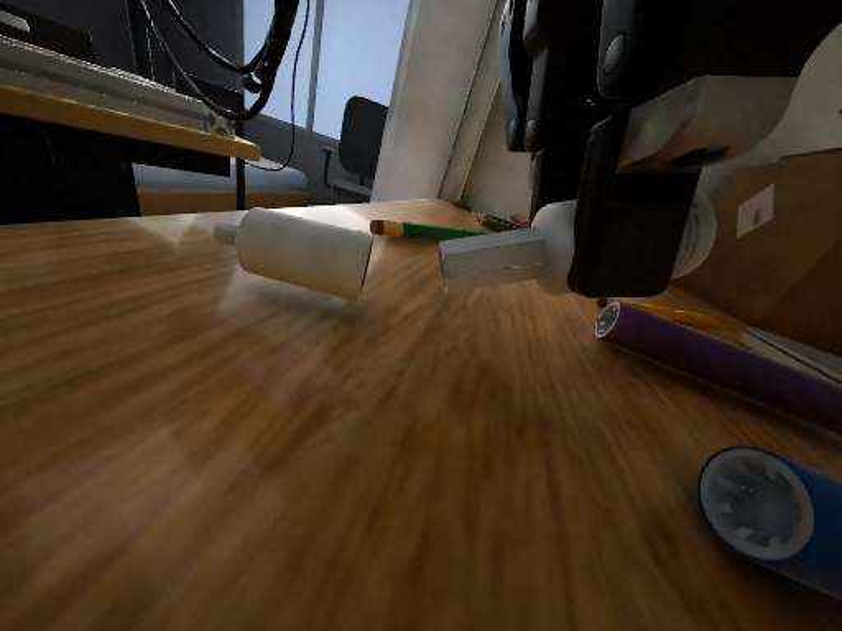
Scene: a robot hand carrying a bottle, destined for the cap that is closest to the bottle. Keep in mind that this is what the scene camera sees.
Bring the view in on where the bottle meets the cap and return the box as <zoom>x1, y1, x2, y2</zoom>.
<zoom>300, 90, 610, 400</zoom>
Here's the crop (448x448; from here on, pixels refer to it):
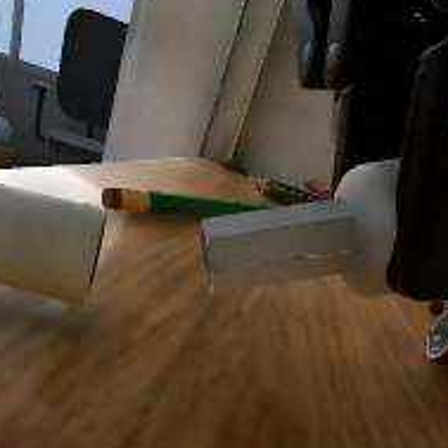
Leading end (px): (206, 257)
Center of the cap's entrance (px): (96, 259)
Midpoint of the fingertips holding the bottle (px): (410, 277)
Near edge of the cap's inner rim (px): (94, 260)
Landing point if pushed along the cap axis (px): (102, 229)
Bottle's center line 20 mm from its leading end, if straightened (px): (298, 282)
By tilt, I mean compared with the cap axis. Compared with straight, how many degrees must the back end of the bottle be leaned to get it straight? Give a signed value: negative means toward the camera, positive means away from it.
+7.5°
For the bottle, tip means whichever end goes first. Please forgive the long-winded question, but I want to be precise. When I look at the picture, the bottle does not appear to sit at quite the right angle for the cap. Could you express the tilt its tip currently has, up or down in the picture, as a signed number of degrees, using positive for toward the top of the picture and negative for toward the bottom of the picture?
-23.1°
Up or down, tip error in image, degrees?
Down 23.1°
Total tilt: 24.2 degrees
